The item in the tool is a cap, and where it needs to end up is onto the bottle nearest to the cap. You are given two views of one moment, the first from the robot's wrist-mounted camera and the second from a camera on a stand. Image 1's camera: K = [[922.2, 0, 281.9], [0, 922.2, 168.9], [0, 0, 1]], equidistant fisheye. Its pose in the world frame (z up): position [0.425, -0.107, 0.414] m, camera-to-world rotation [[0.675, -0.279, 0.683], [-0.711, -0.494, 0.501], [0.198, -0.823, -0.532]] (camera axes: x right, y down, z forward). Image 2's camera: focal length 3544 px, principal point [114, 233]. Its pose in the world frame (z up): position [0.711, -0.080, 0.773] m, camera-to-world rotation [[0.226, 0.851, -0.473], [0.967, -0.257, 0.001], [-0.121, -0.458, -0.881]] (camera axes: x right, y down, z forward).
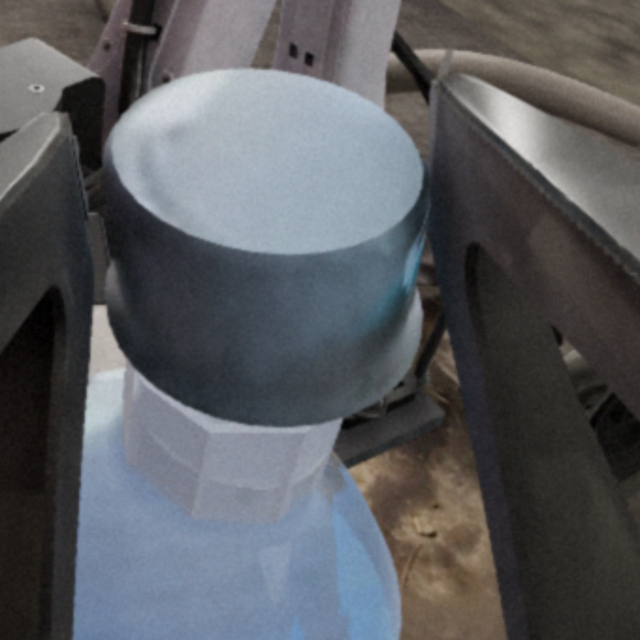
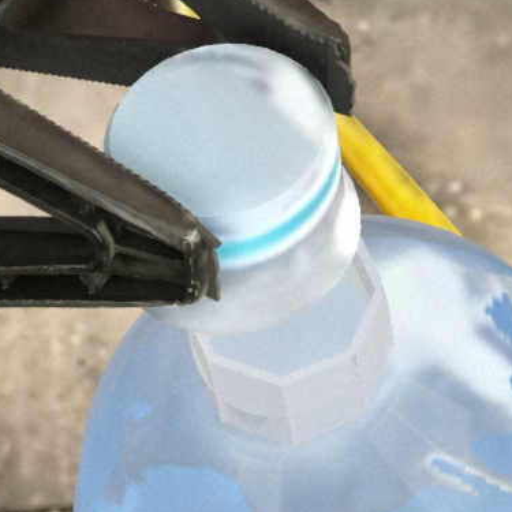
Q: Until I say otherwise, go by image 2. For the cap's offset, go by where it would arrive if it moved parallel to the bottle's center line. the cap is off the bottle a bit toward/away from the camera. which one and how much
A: away, 4 mm

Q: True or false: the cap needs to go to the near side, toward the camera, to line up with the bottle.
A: True

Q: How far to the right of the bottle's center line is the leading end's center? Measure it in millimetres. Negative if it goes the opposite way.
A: -4

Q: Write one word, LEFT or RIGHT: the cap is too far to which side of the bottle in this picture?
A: LEFT

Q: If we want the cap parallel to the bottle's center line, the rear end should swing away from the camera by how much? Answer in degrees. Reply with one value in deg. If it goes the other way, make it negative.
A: -8

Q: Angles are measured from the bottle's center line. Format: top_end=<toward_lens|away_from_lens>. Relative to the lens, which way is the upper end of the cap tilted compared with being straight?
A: top_end=away_from_lens

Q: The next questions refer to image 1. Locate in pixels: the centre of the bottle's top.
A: [245, 347]

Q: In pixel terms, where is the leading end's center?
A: [263, 303]

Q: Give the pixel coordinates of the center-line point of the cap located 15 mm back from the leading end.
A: [275, 196]

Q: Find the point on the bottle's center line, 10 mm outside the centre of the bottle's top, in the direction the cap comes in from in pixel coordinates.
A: [260, 286]

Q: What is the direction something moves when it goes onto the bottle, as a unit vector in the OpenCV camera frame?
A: [-0.20, 0.82, 0.53]

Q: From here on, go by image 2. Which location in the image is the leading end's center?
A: [235, 231]

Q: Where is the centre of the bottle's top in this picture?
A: [280, 293]

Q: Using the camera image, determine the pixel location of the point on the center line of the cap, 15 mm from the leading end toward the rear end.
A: [223, 166]

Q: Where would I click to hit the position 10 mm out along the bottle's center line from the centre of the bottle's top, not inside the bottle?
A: [274, 260]

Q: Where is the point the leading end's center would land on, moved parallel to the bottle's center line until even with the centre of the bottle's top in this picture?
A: [243, 273]

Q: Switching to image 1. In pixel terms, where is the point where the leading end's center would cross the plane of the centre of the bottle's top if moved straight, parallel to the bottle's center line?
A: [243, 383]
